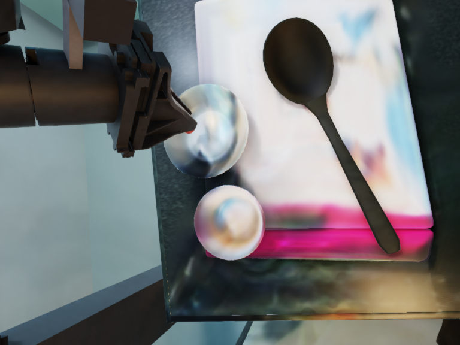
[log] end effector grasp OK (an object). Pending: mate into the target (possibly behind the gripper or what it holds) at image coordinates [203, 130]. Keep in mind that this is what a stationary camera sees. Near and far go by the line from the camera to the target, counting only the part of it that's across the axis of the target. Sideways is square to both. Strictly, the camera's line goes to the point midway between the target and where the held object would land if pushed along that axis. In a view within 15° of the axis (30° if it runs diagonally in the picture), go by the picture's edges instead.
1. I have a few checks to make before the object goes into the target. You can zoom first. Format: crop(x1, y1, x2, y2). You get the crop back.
crop(130, 40, 310, 220)
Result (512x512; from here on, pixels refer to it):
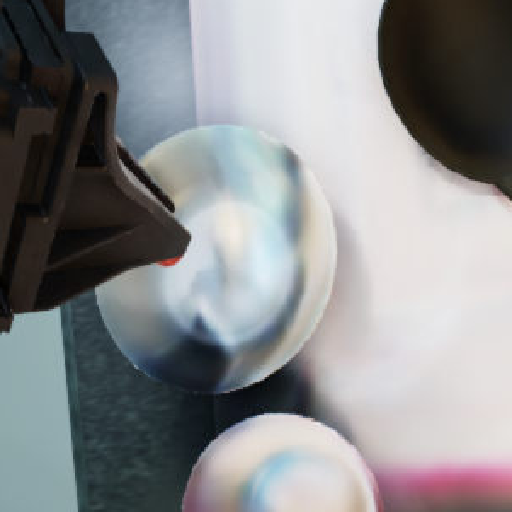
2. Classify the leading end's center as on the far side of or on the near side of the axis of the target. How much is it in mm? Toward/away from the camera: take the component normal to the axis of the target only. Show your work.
Leading end at (168, 243), target at (209, 256)
Gap along the axis ≈ 3.1 mm
Pushed straight in, it lands at (171, 245)
Its miss has a component of 38.6 px to the far side
Scale that way ≈ 2.06 px/mm
Offset = 38.6 / 2.06 = 18.7 mm
=> far side, 18.7 mm
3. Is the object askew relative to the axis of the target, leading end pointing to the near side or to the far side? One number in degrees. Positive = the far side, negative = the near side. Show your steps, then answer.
If it were straight, the object would be seen about 30° from end-on
It's seen about 33° from end-on
Its tail end leans 33 - 30 = 3° to the far side, so its leading end points to the near side
=> -3
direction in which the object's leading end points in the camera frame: [0.37, 0.06, 0.93]
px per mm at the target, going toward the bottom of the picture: 2.3
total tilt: 5°
